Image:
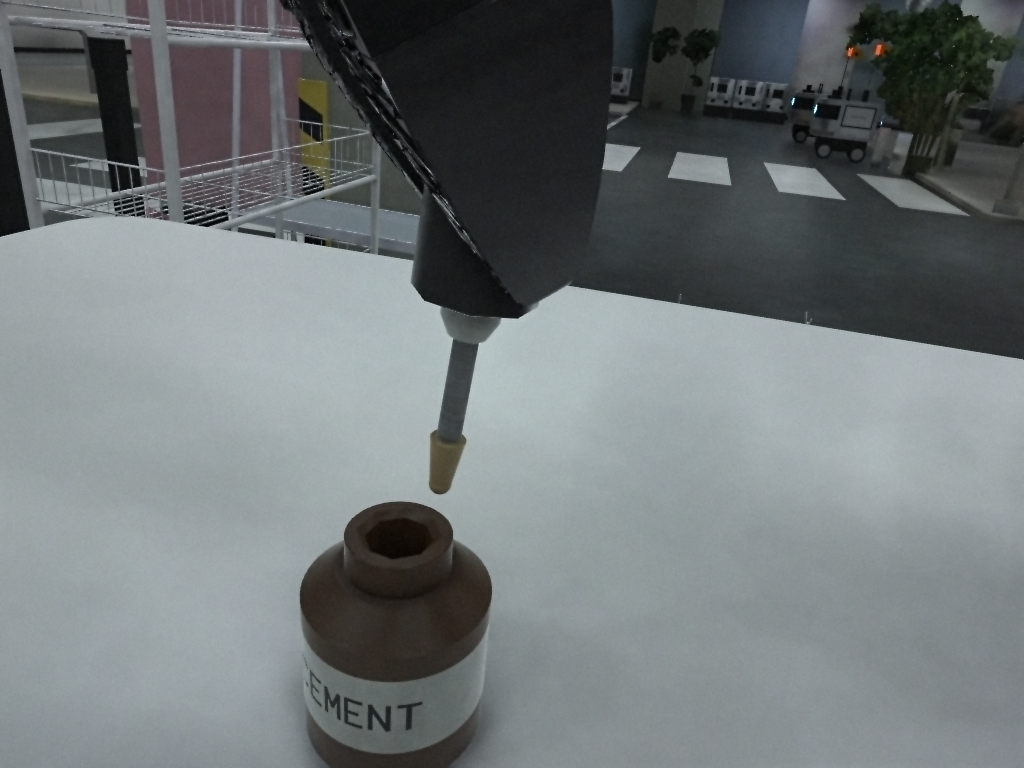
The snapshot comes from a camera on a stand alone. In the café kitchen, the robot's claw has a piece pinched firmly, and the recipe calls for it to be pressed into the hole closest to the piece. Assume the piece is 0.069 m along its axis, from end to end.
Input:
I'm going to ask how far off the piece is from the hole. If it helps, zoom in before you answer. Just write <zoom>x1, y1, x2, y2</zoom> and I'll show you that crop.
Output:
<zoom>330, 340, 570, 580</zoom>
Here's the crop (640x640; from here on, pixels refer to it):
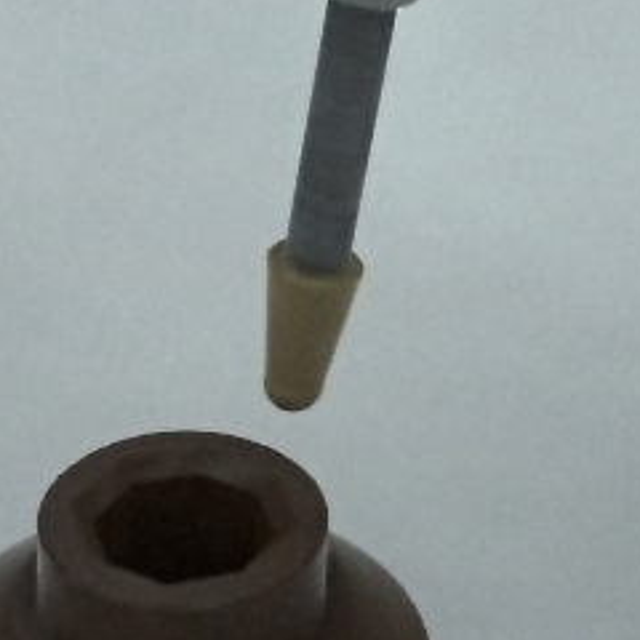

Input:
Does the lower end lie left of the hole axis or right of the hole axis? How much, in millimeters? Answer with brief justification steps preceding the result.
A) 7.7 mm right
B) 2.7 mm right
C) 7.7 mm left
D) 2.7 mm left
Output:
Lower end at [289, 406], hole at [185, 511]
Gap along the axis ≈ 5.8 mm
Pushed straight in, it lands at [286, 467]
Its miss has a component of 99.3 px right
Scale that way ≈ 12.94 px/mm
Offset = 99.3 / 12.94 = 7.7 mm
=> A

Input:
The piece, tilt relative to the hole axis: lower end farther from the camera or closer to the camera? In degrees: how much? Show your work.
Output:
If it were straight, the piece would be seen about 56° from end-on
It's seen about 57° from end-on
Its top leans 57 - 56 = 1° farther from the camera, so its lower end points closer to the camera
=> 1° closer

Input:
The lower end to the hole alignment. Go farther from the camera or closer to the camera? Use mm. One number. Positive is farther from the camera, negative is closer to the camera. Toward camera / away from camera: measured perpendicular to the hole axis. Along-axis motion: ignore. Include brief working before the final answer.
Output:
Lower end at [289, 406], hole at [185, 511]
Gap along the axis ≈ 5.8 mm
Pushed straight in, it lands at [286, 467]
Its miss has a component of 46.1 px farther from the camera
Scale that way ≈ 7.8 px/mm
Offset = 46.1 / 7.8 = 5.9 mm
=> -5.9

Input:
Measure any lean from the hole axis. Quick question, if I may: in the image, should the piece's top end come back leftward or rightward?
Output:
It should come back 6° leftward.

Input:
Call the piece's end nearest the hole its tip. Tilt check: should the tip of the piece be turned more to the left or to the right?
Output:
right

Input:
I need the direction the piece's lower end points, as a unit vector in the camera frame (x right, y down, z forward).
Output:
[-0.19, 0.89, 0.40]

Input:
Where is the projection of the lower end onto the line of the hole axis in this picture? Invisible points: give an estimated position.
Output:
[186, 449]

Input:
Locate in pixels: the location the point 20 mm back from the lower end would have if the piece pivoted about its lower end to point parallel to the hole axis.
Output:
[301, 180]
